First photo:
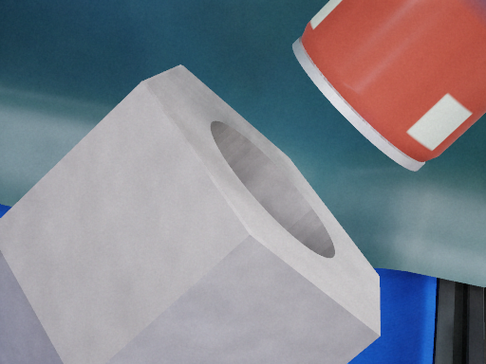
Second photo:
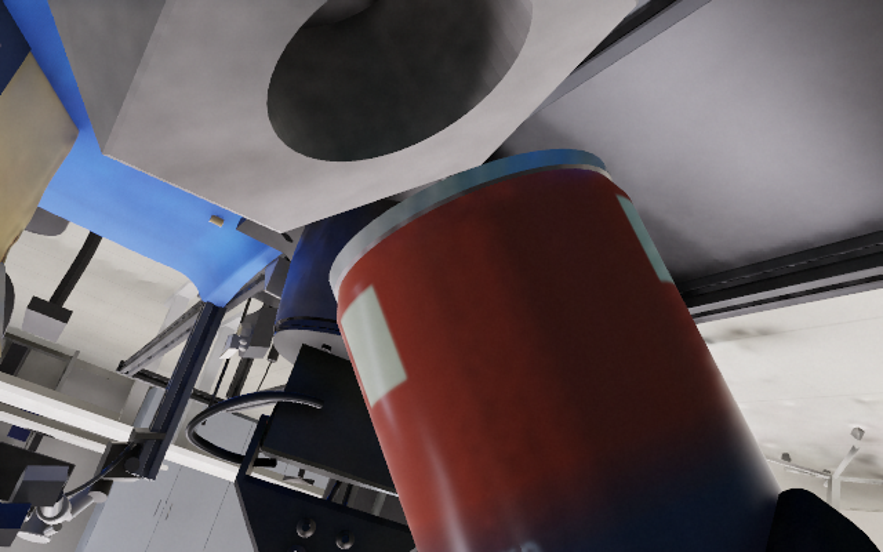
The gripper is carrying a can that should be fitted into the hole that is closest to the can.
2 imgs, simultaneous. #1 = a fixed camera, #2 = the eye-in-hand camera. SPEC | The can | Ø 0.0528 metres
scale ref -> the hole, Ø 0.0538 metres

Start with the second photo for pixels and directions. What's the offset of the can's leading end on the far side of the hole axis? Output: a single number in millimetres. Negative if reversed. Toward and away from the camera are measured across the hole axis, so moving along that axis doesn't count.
+0.3
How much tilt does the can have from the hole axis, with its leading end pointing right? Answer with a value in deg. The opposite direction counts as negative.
+4.5
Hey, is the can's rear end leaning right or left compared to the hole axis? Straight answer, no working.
Left
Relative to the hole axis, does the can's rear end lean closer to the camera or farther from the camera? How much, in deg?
0.2° farther
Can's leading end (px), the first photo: x=356, y=105
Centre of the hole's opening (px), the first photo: x=273, y=188
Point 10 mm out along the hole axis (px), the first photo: x=298, y=165
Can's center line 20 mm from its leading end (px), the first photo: x=407, y=56
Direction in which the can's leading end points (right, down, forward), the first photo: [-0.68, 0.67, 0.29]
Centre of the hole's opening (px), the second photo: x=405, y=71
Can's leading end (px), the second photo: x=469, y=235
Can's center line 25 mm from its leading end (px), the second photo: x=527, y=369
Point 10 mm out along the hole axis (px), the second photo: x=428, y=112
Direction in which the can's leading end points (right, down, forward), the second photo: [-0.36, -0.88, 0.30]
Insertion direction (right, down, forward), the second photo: [-0.43, -0.85, 0.31]
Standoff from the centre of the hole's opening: 34.6 mm
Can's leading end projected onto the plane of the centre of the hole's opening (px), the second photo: x=387, y=82
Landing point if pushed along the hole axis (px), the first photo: x=267, y=185
